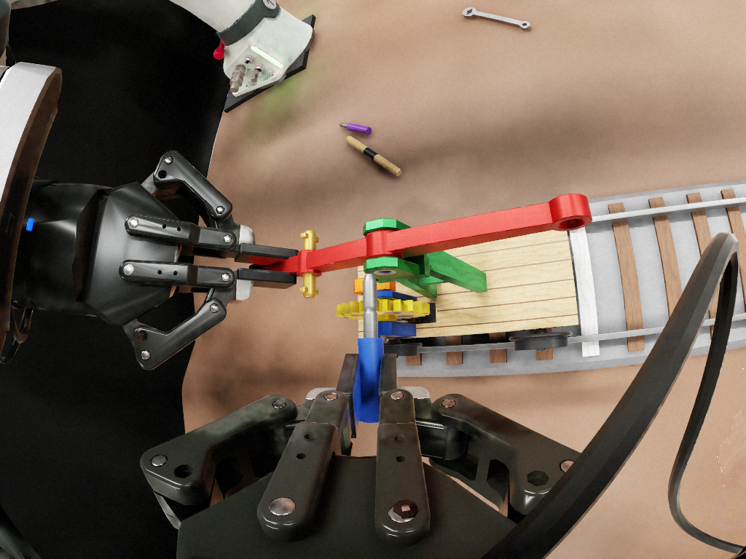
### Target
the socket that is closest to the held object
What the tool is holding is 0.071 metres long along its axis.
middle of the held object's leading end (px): [369, 274]
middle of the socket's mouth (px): [384, 272]
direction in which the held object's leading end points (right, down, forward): [-0.02, -0.98, 0.21]
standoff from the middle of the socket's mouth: 3 mm
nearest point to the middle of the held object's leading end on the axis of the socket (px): [385, 277]
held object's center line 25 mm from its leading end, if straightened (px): [370, 325]
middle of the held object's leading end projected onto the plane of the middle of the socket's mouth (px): [369, 268]
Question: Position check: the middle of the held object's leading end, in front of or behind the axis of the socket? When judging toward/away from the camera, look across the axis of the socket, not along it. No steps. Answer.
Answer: in front
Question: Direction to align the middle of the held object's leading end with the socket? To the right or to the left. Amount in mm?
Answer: right, 8 mm
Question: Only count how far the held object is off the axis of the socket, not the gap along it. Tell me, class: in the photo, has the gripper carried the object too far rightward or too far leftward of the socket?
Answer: It has carried it too far leftward.
